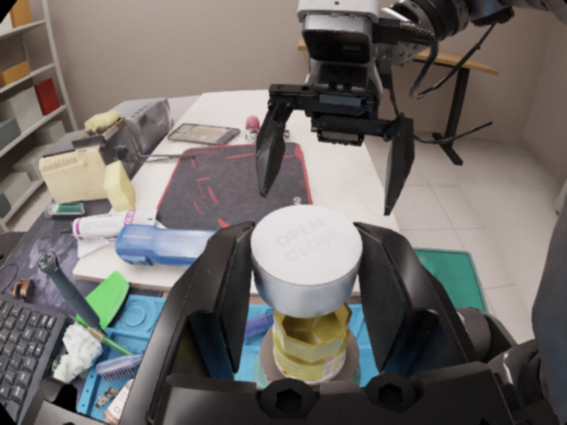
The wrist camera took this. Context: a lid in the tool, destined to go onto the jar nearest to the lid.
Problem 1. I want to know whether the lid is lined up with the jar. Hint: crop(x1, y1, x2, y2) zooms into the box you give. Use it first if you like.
crop(210, 190, 380, 360)
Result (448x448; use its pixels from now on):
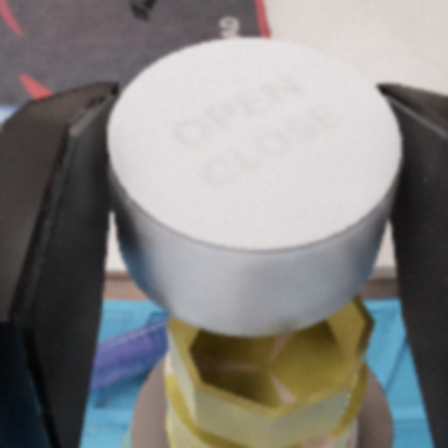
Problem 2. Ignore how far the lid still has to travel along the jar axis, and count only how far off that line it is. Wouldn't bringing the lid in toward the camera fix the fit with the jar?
Yes
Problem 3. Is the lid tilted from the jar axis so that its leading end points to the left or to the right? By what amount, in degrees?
Left, 1°
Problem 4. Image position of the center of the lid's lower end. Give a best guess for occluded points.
(249, 221)
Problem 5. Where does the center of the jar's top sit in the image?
(271, 323)
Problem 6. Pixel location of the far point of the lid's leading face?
(257, 128)
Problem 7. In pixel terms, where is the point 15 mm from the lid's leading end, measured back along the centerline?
(254, 141)
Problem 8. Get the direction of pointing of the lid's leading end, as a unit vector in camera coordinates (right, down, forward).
[0.01, 0.77, 0.64]
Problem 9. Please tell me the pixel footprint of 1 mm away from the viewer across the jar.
5.8
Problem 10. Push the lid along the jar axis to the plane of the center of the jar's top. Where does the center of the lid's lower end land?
(245, 299)
